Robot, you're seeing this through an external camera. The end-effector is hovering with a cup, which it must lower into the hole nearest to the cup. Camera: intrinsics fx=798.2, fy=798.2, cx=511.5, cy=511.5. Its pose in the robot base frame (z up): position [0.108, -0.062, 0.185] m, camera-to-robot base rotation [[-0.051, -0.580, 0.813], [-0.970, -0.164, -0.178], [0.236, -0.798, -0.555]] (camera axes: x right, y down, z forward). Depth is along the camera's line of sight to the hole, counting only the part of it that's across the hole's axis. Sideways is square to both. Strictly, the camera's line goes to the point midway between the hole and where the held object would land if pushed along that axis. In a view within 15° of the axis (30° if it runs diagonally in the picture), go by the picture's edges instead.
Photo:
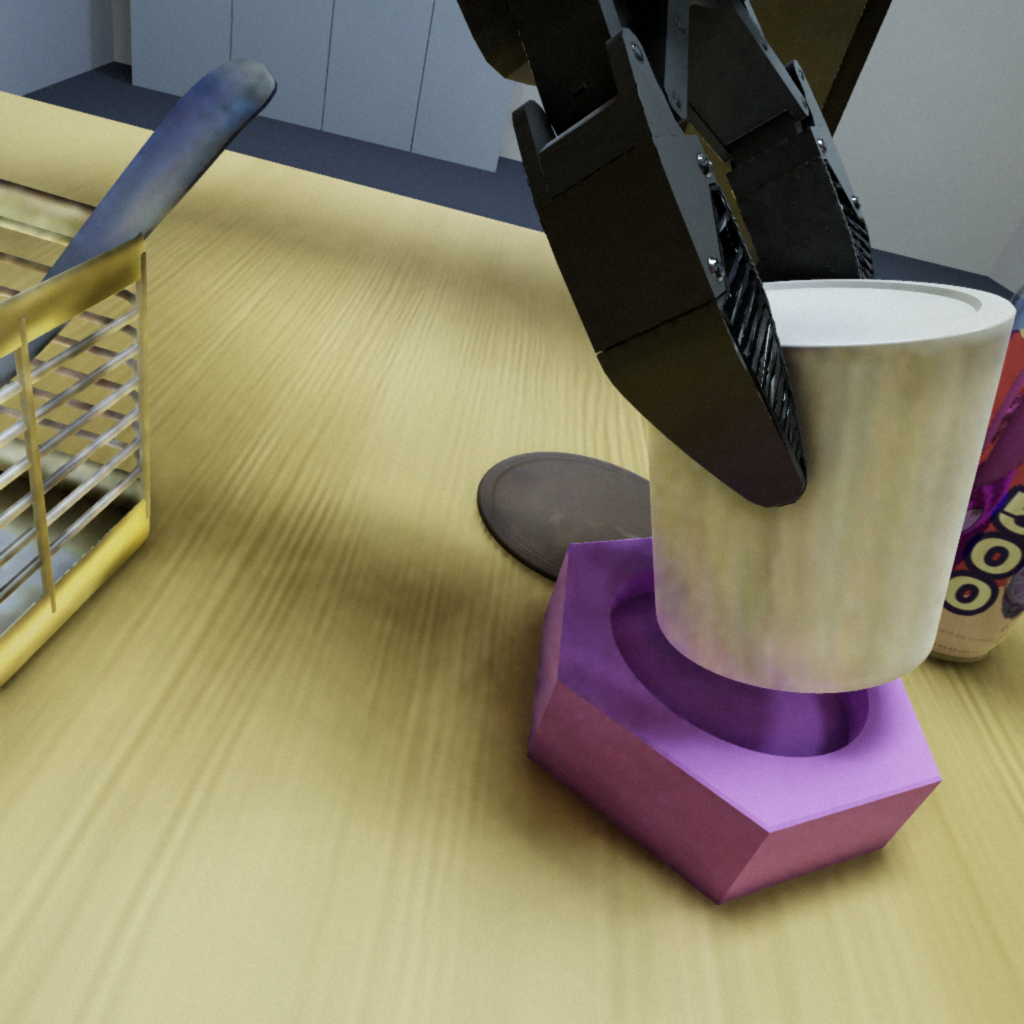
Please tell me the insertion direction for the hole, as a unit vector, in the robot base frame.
[0.00, 0.00, -1.00]
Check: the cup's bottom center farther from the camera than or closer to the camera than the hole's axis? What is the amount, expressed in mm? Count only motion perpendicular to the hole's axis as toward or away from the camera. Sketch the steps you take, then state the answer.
Bottom at (788, 617), hole at (738, 648)
Gap along the axis ≈ 13.3 mm
Pushed straight in, it lands at (770, 649)
Its miss has a component of 15.7 px farther from the camera
Scale that way ≈ 1.92 px/mm
Offset = 15.7 / 1.92 = 8.2 mm
Final answer: Farther, 8.2 mm
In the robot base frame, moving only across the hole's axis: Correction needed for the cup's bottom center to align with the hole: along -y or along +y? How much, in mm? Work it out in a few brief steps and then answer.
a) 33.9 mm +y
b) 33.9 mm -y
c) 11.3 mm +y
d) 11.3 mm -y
Move right ≈ -8.1 mm, along [-0.58, -0.81, 0.00]
Move farther from the camera ≈ -8.2 mm, along [0.81, -0.58, 0.00]
y: -8.1 × -0.81 + -8.2 × -0.58 = 11.3 mm
Final answer: c
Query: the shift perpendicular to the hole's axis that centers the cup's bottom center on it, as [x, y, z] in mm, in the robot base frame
[-1.9, 11.4, 0.0]
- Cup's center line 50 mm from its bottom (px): (799, 460)
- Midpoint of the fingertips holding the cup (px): (848, 488)
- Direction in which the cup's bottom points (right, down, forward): [0.08, 0.91, 0.40]
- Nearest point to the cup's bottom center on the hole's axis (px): (756, 617)
